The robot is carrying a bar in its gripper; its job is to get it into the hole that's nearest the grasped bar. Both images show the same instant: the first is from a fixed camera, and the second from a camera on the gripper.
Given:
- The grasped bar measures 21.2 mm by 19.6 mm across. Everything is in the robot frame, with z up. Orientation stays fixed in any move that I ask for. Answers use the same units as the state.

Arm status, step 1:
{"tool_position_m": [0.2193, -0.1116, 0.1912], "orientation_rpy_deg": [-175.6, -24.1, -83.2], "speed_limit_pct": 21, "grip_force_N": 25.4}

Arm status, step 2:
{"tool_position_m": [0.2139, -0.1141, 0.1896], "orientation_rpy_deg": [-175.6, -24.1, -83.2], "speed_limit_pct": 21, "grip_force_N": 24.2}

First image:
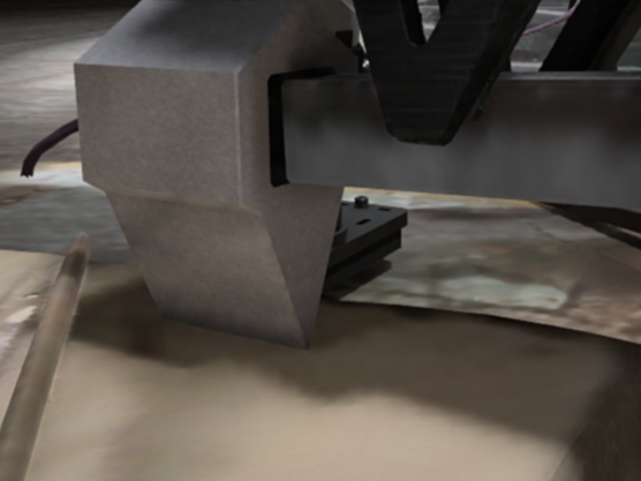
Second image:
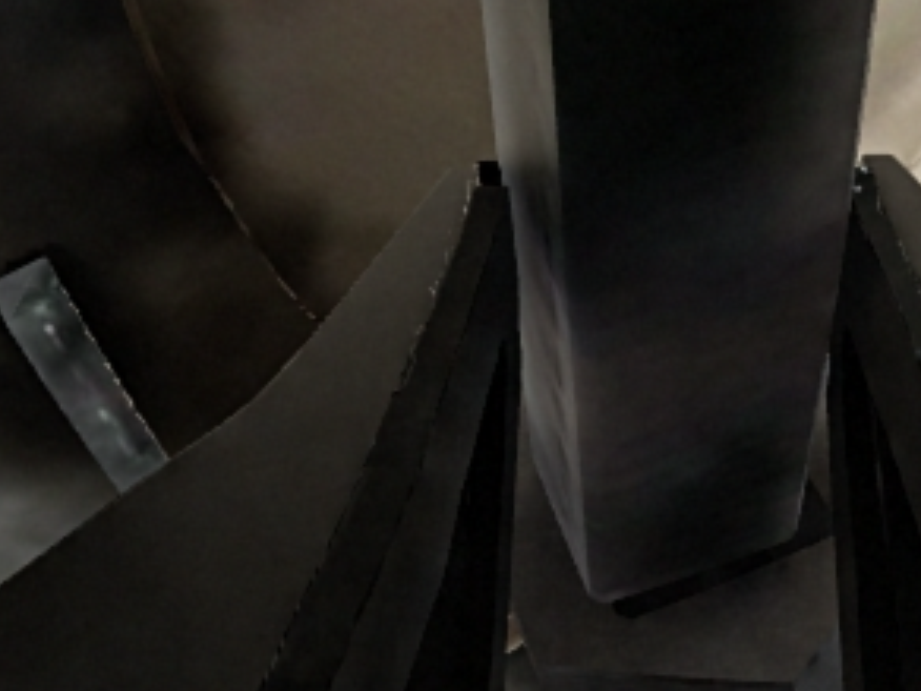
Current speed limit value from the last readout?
21%

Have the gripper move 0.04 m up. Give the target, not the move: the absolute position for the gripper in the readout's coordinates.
[0.2139, -0.1141, 0.2296]

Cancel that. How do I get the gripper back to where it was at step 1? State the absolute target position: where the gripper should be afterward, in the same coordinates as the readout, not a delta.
[0.2193, -0.1116, 0.1912]
